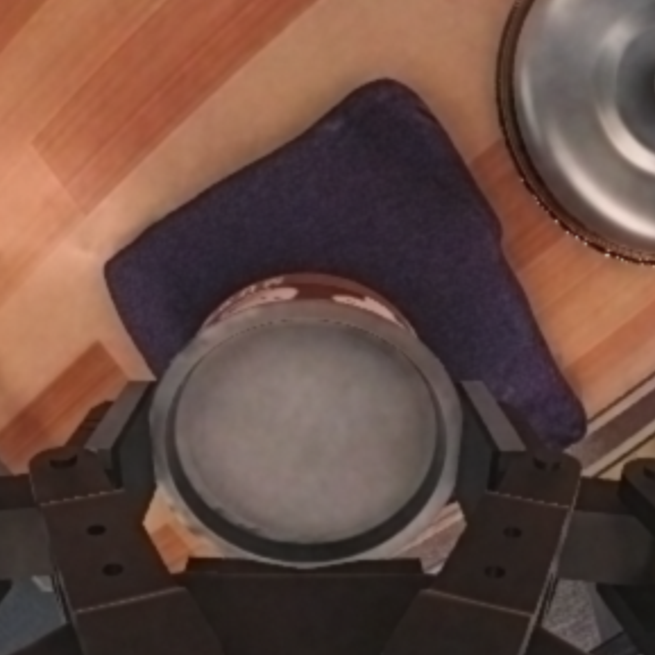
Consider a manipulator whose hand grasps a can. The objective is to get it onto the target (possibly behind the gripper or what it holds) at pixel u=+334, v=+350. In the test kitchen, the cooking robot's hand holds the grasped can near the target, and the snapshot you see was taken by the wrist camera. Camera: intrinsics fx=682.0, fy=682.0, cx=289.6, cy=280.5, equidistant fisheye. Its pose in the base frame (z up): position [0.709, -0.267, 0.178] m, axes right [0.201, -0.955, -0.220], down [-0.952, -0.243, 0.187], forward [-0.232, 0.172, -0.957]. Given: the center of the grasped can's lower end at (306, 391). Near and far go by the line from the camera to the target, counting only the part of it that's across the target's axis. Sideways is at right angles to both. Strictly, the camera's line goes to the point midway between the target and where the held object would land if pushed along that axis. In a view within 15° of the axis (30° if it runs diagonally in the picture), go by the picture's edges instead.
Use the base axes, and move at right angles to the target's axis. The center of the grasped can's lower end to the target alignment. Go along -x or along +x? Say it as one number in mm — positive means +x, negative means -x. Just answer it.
9.1
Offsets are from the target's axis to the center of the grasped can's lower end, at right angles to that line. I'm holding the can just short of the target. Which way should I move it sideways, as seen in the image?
Right.
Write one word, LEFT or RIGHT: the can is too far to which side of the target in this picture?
LEFT
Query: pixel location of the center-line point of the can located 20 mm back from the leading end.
(305, 429)
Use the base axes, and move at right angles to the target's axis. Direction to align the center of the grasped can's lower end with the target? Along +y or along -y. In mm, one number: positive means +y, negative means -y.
-3.5
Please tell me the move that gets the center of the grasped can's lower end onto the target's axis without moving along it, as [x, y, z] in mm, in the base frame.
[9.1, -3.5, 0.0]
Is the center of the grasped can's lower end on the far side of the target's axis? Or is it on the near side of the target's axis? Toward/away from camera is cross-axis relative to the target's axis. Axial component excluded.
far side
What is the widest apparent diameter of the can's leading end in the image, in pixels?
244
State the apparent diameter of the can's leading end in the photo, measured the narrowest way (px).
220
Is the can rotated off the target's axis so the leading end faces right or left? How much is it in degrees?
12° left
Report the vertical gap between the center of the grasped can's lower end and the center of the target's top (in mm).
9.9
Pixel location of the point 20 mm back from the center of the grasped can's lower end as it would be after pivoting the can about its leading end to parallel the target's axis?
(288, 422)
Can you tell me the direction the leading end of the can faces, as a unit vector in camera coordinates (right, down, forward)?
[0.03, -0.27, 0.96]
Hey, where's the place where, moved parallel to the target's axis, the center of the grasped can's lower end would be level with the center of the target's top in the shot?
(313, 378)
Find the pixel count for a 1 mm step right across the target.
3.9
